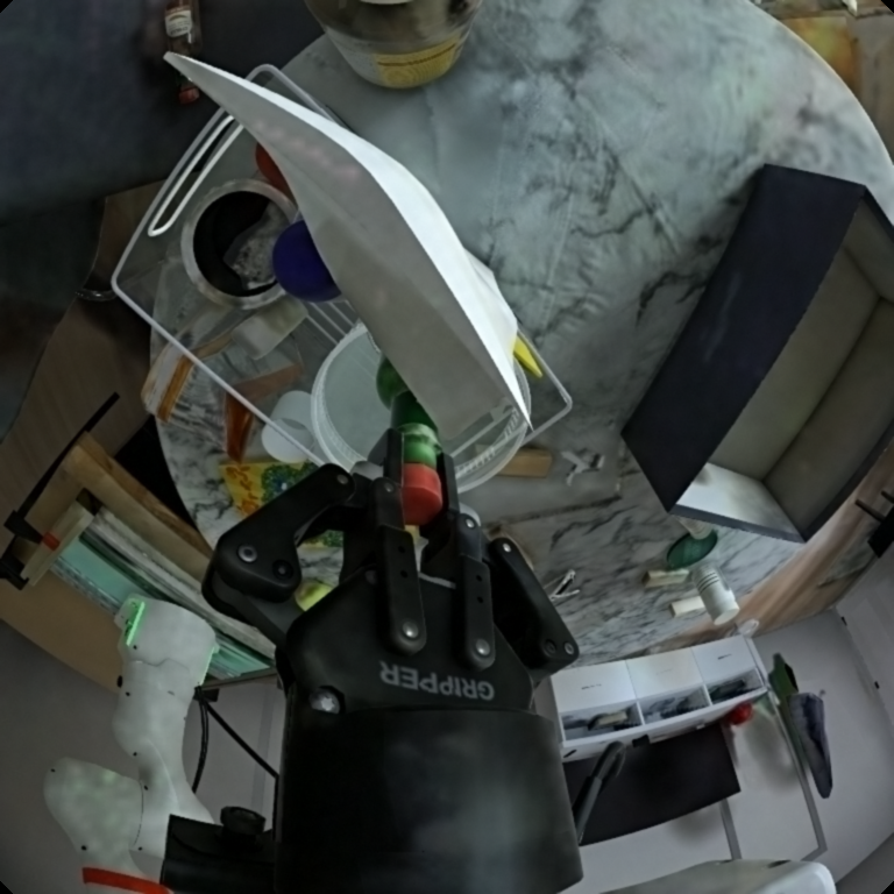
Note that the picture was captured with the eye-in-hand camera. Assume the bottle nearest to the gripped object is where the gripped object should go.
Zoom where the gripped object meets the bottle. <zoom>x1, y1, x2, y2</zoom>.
<zoom>360, 400, 480, 520</zoom>
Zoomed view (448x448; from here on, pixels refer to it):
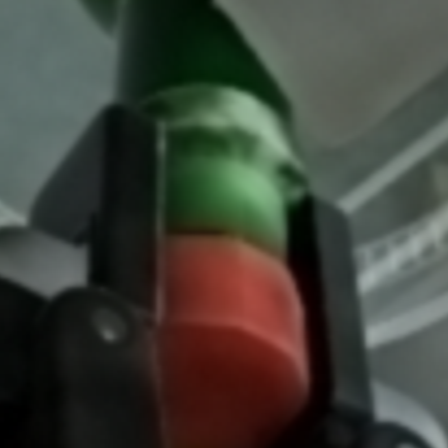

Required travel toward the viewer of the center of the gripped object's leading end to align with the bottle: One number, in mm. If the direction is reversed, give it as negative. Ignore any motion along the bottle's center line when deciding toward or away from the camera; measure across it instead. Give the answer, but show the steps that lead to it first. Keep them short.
Leading end at [198, 309], bottle at [200, 296]
Gap along the axis ≈ 4.1 mm
Pushed straight on, it lands at [198, 286]
Its miss has a component of 10.3 px toward the viewer
Scale that way ≈ 6.37 px/mm
Offset = 10.3 / 6.37 = 1.6 mm
=> -1.6

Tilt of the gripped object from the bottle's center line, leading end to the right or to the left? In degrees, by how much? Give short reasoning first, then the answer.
Leading end at [198, 309]
10 mm back along its center line: [199, 370]
If it were straight, that would be at [198, 370]
The difference has a component of 0.7 px to the right
At about 9.06 px/mm, that's 0.7 / 9.06 = 0.1 mm
Its rear end leans asin(0.1 / 10) = 1° that way, so its leading end points to the left
=> 1 degree left

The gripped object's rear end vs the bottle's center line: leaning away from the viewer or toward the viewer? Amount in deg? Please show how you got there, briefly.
Leading end at [198, 309]
10 mm back along its center line: [199, 370]
If it were straight, that would be at [198, 370]
The difference has a component of 0.5 px away from the viewer
At about 6.46 px/mm, that's 0.5 / 6.46 = 0.1 mm
Its rear end leans asin(0.1 / 10) = 1° that way, so its leading end points toward the viewer
=> 1 degree away
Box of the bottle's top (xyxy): [114, 229, 286, 358]
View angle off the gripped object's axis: 43 degrees
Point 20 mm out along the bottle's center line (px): [201, 419]
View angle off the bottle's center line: 42 degrees
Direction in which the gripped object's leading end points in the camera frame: [-0.07, -0.61, 0.79]
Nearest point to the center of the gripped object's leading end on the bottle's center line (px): [200, 319]
